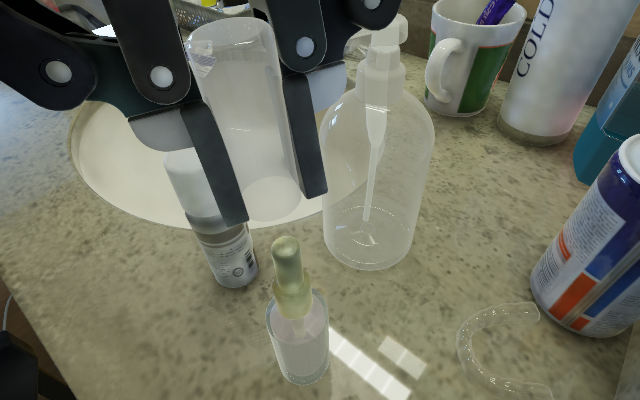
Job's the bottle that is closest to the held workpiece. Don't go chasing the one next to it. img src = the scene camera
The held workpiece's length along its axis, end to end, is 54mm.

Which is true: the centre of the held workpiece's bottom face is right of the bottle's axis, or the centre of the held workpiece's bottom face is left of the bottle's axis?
Left
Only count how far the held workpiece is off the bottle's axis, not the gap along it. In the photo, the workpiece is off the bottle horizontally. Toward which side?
The left side
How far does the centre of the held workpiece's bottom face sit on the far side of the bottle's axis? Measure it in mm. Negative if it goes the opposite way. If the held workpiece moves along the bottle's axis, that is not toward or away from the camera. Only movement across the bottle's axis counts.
-2.9
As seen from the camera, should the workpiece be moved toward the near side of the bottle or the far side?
far
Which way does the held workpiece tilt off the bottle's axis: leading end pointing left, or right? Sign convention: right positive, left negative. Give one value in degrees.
2
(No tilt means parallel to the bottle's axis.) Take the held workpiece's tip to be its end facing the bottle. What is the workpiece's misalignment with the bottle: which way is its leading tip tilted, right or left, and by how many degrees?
Right, 2 degrees
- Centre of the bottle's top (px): (285, 246)
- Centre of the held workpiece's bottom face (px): (270, 197)
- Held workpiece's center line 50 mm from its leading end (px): (231, 48)
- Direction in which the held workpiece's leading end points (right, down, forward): [0.08, 0.69, 0.72]
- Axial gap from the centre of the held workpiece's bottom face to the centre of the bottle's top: 31.7 mm
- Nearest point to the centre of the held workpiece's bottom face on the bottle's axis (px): (274, 190)
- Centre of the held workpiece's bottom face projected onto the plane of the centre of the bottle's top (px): (281, 253)
